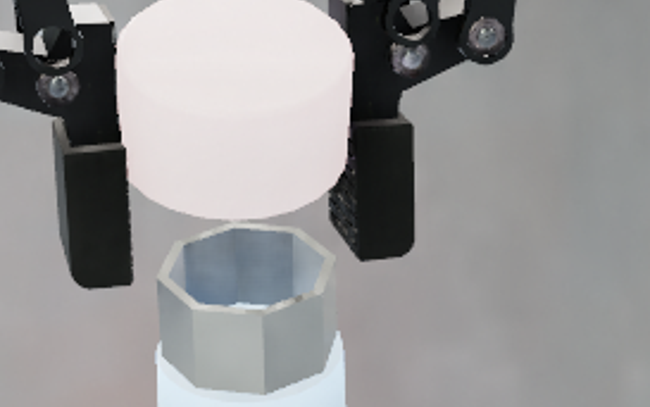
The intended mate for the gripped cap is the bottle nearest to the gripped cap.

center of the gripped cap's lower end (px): (232, 147)
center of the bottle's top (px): (247, 266)
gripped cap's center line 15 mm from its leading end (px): (234, 52)
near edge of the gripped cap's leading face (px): (234, 220)
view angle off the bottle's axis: 58°
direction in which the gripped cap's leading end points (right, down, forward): [-0.06, 0.82, 0.58]
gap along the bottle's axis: 20.8 mm
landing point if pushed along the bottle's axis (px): (237, 283)
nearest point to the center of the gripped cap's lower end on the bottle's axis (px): (242, 132)

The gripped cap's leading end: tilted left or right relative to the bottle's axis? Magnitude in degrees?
left, 3°

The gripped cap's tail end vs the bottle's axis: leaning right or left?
right

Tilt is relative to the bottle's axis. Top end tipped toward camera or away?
toward

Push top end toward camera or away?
away

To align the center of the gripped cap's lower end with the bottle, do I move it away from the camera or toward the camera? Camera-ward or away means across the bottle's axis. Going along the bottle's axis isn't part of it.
away
